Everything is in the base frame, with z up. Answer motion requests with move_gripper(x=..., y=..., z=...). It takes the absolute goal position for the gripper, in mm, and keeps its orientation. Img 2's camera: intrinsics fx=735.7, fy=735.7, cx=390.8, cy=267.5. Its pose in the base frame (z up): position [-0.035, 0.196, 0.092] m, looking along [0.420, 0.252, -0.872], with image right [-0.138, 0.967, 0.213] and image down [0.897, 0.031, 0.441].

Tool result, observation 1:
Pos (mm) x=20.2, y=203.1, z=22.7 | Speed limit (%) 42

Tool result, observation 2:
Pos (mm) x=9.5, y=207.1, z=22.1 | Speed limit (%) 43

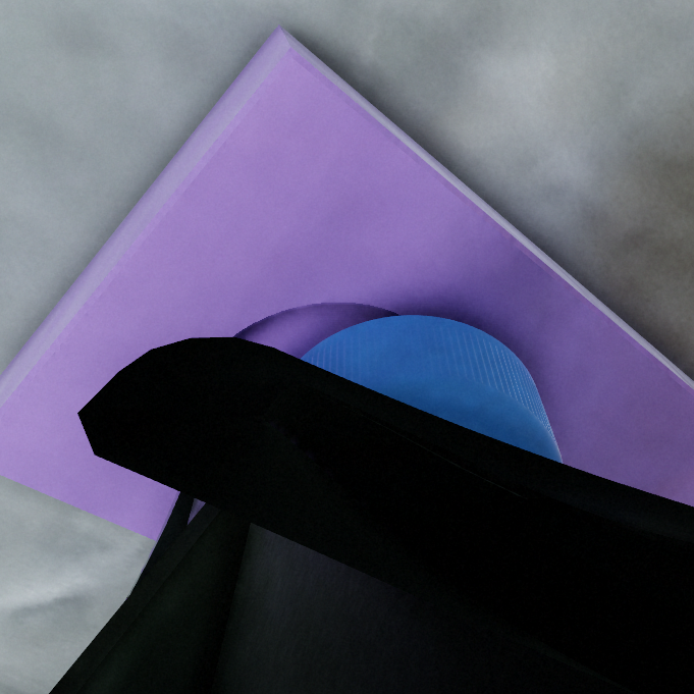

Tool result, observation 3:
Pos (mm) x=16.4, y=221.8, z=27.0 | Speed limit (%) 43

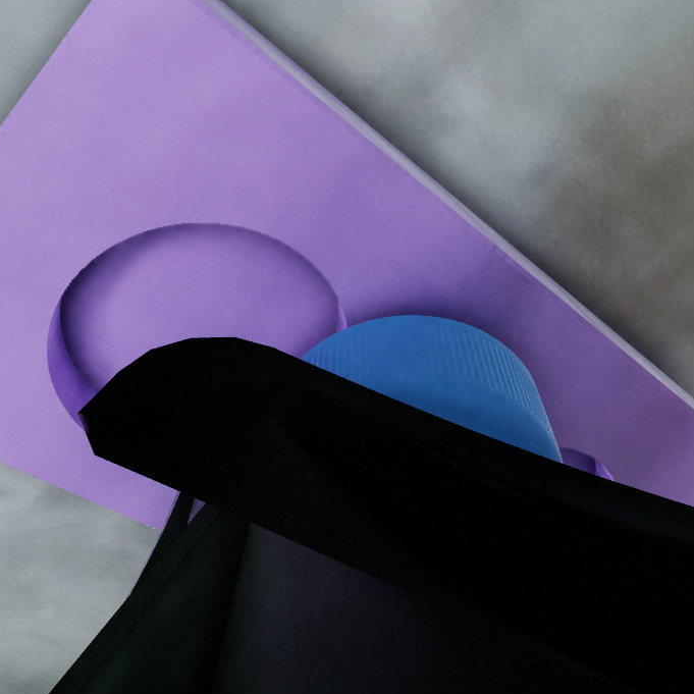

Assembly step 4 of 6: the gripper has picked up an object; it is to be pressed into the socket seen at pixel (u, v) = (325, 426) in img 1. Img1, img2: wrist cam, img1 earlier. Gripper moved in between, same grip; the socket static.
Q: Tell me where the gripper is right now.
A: x=16.4, y=221.8, z=27.0
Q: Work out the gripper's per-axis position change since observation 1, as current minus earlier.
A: x=-3.8, y=18.7, z=4.3
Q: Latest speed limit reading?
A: 43%
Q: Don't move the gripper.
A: move_gripper(x=16.4, y=221.8, z=27.0)
